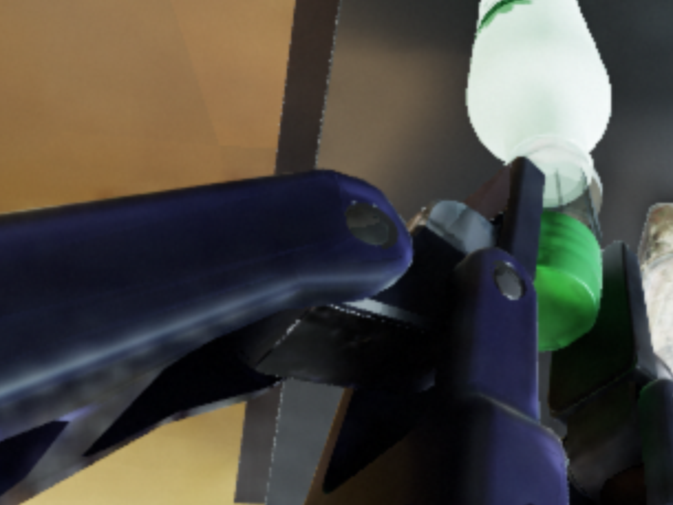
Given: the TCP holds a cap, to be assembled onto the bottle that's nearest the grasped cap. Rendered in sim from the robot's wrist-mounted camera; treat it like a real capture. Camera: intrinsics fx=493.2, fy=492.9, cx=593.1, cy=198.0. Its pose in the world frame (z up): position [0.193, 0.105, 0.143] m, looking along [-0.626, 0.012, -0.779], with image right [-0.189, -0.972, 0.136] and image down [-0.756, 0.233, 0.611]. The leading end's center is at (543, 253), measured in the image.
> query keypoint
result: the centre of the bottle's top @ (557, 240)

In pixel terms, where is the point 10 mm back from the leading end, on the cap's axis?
(538, 285)
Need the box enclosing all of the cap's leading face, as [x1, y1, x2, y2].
[486, 207, 600, 294]
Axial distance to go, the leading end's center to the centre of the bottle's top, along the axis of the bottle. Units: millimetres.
4.1 mm
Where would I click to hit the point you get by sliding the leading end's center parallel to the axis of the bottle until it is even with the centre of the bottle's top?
(542, 241)
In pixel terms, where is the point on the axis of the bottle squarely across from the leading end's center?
(559, 252)
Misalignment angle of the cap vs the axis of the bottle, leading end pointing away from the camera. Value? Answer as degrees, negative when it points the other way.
4
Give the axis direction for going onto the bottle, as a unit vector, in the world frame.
[0.00, 0.00, -1.00]
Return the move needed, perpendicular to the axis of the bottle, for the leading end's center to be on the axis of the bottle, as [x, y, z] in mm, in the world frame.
[-0.8, -3.5, 0.0]
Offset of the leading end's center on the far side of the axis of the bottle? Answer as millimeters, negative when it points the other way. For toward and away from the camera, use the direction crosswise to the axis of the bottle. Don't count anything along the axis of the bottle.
-0.2
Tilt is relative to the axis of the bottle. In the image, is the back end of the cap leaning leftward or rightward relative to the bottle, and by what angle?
Leftward, 8°
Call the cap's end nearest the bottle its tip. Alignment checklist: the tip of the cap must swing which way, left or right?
left
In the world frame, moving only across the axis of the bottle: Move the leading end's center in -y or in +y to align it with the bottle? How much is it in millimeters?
-y, 3.5 mm
